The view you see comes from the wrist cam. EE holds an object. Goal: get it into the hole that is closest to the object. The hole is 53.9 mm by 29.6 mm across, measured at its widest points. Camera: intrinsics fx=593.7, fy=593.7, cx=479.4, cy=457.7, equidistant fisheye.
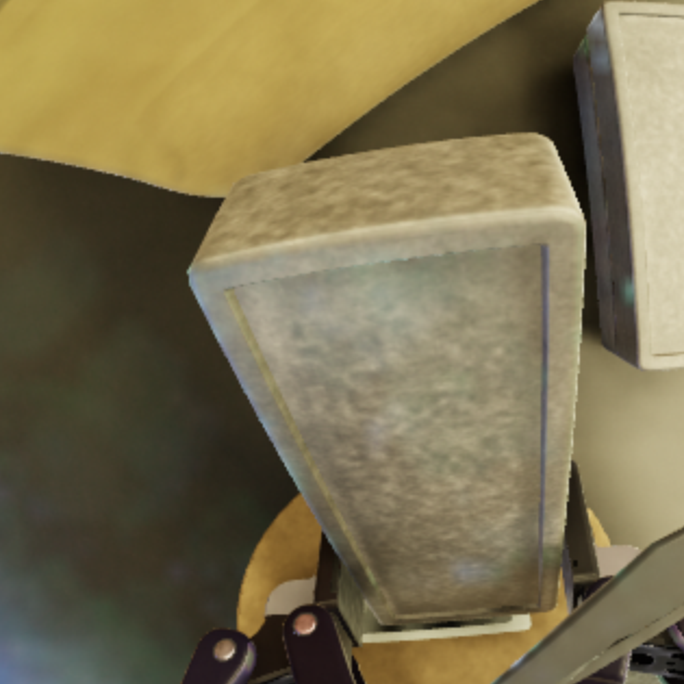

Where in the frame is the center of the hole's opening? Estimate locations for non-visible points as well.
(421, 587)

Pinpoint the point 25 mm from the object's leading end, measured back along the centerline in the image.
(456, 540)

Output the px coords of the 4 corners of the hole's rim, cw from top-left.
(341, 554), (502, 540), (512, 622), (336, 635)

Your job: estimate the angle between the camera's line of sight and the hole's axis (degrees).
30

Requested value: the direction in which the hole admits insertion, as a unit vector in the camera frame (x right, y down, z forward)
[0.06, 0.65, 0.75]

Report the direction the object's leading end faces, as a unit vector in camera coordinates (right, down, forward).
[0.08, 0.59, 0.81]

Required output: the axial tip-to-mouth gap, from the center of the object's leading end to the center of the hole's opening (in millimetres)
5.2

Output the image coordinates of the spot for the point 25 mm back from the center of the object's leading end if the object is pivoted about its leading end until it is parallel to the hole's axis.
(457, 534)

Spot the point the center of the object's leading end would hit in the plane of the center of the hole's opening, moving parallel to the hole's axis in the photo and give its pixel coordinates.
(466, 587)

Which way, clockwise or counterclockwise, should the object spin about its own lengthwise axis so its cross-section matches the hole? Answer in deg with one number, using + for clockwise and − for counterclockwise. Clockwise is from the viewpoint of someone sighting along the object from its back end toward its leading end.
-1

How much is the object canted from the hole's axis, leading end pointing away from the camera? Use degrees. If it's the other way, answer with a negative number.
4

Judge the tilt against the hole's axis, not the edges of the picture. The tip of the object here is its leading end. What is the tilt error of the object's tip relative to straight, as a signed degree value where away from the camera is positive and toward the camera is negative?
+4°

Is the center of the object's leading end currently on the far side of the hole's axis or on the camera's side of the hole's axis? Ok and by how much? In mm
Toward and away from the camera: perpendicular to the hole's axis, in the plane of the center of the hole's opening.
3.4 mm to the camera's side

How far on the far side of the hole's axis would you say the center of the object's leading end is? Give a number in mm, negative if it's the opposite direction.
-3.4

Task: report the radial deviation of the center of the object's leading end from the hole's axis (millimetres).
14.1
